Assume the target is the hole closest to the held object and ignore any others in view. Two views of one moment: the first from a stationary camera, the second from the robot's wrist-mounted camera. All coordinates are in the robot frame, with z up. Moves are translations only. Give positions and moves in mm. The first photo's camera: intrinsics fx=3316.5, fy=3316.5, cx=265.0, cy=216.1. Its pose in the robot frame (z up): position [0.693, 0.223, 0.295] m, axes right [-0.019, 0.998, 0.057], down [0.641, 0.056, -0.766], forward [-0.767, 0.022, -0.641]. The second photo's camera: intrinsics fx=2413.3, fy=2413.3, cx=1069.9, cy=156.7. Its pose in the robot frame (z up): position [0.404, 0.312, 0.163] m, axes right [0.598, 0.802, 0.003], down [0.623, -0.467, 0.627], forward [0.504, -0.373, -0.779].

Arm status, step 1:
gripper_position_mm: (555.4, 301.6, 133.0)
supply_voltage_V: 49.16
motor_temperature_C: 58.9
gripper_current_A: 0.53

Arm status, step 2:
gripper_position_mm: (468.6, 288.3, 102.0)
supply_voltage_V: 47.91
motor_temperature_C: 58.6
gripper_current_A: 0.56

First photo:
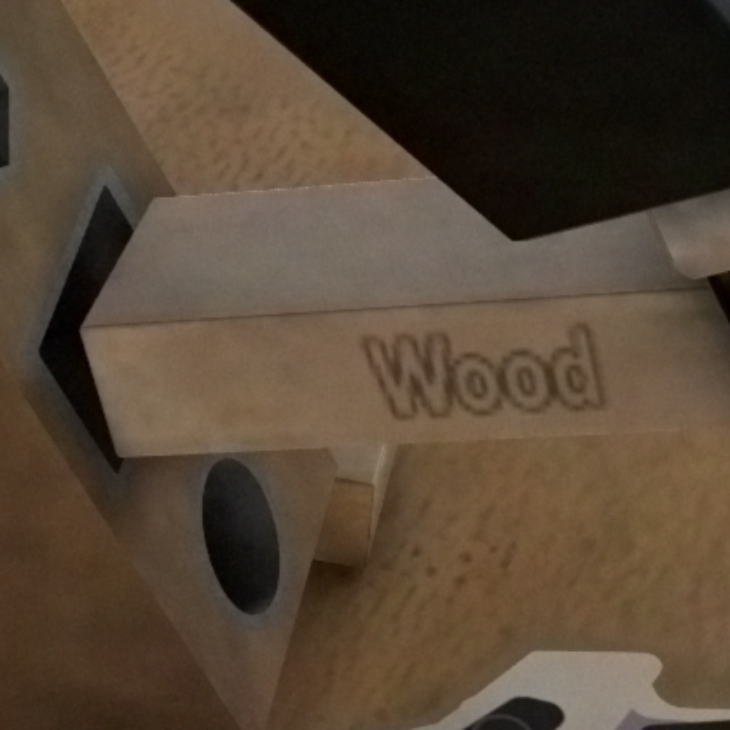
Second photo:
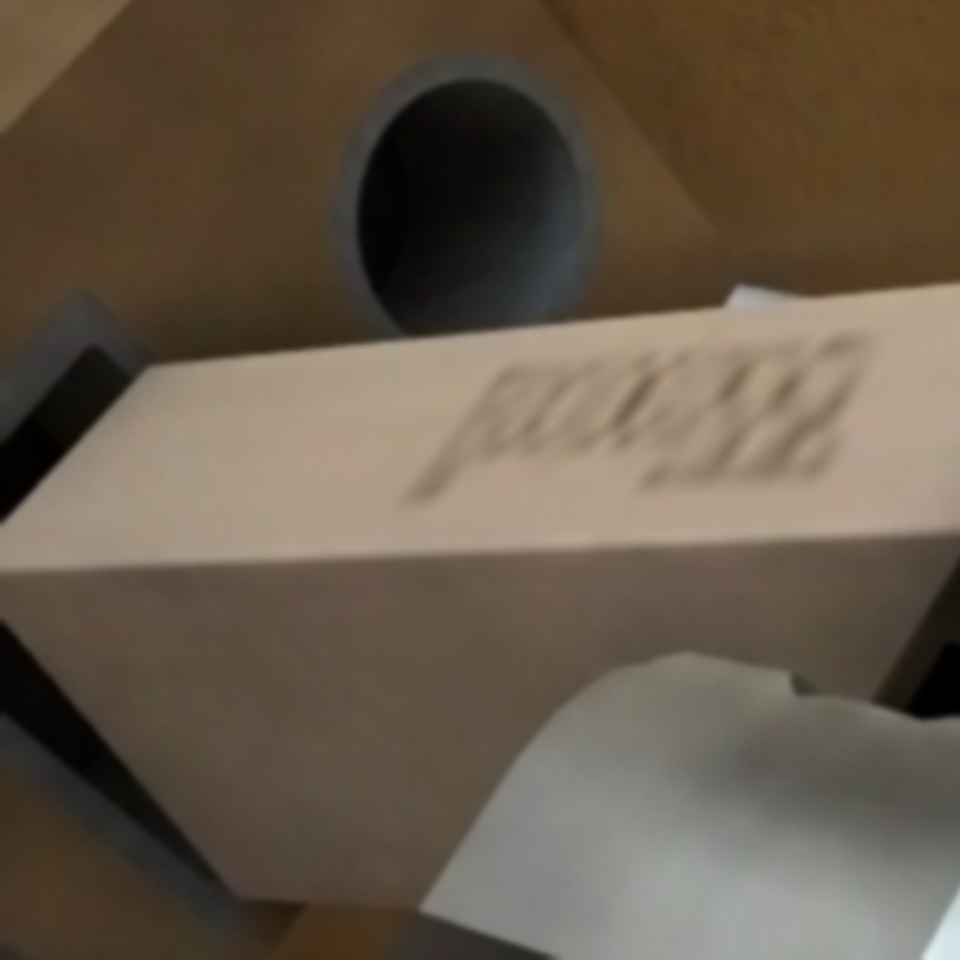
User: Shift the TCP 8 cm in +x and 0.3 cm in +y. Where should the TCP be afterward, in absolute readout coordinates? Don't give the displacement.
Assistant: (548.6, 291.3, 102.0)
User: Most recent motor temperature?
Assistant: 58.6 C
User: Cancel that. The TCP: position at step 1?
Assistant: (555.4, 301.6, 133.0)
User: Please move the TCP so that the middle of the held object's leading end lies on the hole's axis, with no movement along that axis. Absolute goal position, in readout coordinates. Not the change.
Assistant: (468.0, 288.4, 102.1)
